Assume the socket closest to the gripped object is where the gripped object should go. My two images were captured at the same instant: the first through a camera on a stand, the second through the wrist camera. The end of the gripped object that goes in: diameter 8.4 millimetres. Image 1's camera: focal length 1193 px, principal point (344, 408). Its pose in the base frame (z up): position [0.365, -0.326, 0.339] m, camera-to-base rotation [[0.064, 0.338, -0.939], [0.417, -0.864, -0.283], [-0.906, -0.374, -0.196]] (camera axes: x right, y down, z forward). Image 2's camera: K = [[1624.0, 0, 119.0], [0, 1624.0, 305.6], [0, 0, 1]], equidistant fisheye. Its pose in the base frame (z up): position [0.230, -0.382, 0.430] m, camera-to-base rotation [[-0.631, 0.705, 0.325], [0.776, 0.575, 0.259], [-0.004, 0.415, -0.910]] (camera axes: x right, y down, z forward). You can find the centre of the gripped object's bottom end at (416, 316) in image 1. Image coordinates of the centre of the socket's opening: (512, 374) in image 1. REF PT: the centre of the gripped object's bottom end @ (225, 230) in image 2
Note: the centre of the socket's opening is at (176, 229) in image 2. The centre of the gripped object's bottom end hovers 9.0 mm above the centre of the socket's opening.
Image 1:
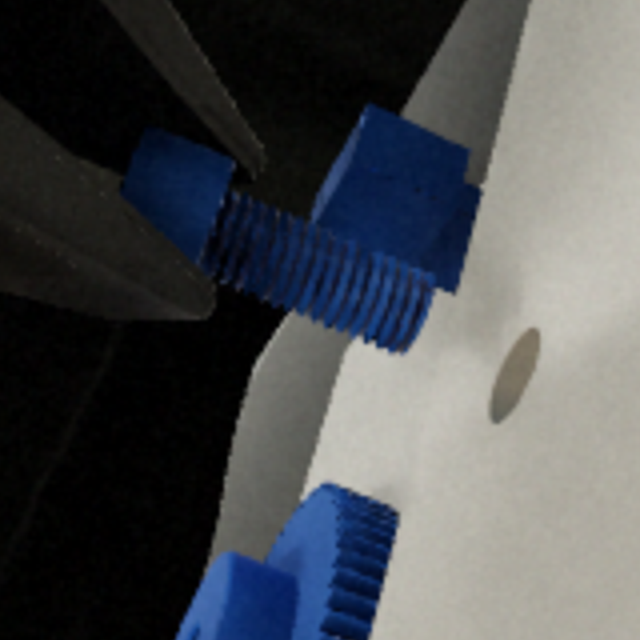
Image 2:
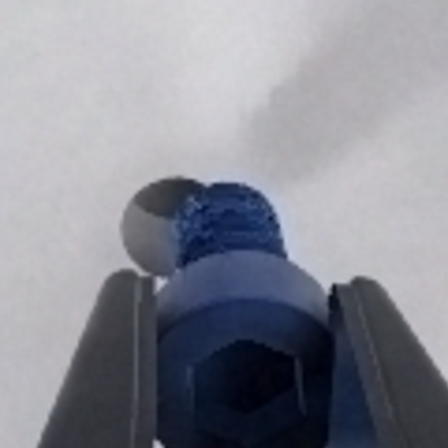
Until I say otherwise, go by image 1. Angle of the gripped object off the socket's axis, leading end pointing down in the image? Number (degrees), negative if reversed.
-1
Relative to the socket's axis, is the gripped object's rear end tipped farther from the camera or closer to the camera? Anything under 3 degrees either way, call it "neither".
neither
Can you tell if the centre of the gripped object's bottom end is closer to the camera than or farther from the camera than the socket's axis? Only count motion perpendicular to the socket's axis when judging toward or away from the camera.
Farther
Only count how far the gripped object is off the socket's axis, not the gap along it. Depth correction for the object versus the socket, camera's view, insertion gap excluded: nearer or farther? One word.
nearer
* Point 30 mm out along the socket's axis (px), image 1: (196, 238)
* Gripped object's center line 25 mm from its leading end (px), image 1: (155, 209)
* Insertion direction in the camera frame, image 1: [0.91, 0.37, 0.20]
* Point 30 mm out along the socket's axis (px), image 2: (189, 399)
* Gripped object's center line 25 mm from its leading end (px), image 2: (241, 372)
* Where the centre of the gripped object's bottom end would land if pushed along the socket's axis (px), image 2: (219, 188)
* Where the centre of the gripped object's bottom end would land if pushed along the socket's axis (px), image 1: (504, 354)
